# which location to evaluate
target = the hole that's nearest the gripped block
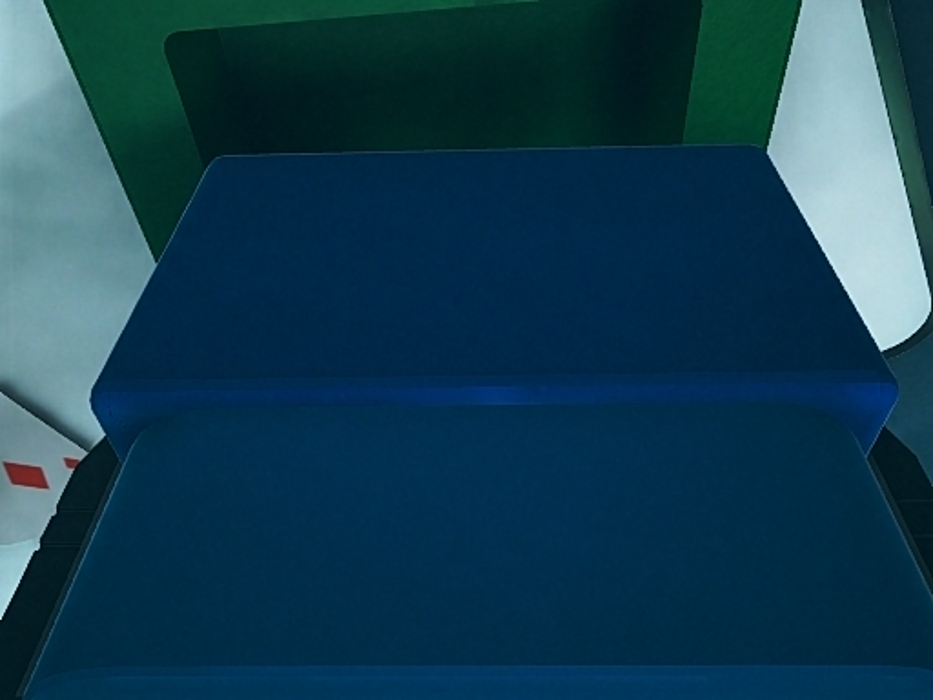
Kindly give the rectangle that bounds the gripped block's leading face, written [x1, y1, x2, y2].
[208, 137, 766, 482]
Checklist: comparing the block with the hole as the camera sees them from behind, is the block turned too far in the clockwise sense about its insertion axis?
Yes
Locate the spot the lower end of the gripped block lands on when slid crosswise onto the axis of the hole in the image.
[458, 312]
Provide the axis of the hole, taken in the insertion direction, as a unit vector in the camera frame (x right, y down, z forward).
[-0.06, -0.68, 0.73]
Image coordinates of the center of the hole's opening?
[452, 238]
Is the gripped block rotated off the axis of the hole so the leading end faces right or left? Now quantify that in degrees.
Right, 4°
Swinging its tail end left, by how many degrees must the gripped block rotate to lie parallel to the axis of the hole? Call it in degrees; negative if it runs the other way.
-4
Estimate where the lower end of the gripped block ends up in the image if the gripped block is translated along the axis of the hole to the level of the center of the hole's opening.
[478, 272]
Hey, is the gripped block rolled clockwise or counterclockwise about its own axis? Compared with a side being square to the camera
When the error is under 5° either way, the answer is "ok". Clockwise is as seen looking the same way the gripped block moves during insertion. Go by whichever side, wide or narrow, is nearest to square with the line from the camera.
ok
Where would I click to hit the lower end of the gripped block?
[487, 347]
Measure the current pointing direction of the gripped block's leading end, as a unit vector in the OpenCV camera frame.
[0.01, -0.69, 0.73]
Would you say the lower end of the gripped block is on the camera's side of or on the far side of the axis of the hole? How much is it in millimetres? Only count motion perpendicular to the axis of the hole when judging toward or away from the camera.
Far side, 7 mm
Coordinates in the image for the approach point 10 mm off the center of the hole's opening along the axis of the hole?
[455, 277]
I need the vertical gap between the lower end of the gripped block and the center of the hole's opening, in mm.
18 mm
